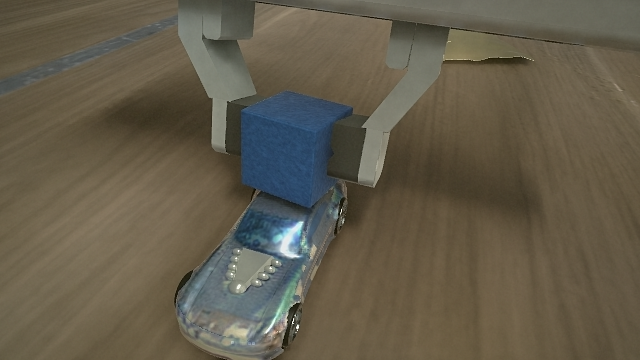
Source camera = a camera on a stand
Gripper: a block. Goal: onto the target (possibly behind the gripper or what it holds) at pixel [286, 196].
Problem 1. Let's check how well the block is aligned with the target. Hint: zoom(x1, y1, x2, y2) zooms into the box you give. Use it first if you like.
zoom(190, 80, 390, 280)
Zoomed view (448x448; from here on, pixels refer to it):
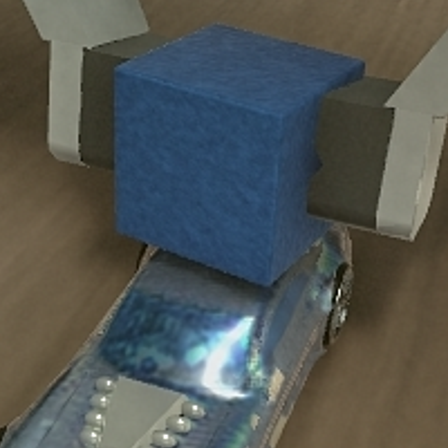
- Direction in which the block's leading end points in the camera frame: [-0.08, 0.87, 0.49]

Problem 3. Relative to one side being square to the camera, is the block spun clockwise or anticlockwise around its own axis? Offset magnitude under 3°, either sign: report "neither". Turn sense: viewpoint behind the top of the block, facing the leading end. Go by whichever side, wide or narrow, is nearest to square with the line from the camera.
Clockwise
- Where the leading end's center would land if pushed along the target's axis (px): [234, 234]
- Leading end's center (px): [235, 223]
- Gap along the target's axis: 2.0 mm

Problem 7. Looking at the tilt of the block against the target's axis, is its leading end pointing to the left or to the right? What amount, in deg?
2° left

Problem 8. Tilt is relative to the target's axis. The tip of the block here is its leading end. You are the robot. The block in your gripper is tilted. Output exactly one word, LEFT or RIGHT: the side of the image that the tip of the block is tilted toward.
LEFT

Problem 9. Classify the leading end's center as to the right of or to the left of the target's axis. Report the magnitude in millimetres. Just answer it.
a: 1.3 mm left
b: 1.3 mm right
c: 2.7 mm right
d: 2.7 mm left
c
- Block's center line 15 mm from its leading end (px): [240, 130]

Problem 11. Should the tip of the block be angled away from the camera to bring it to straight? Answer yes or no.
yes

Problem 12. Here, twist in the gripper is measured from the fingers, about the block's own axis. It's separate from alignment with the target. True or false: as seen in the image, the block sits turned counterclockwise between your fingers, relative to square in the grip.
False

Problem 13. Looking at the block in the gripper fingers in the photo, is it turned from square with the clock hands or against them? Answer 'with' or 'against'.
with

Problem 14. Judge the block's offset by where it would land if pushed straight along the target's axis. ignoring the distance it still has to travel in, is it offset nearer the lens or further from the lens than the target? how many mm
further from the lens, 6.3 mm

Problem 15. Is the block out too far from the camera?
Yes
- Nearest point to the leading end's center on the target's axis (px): [216, 249]
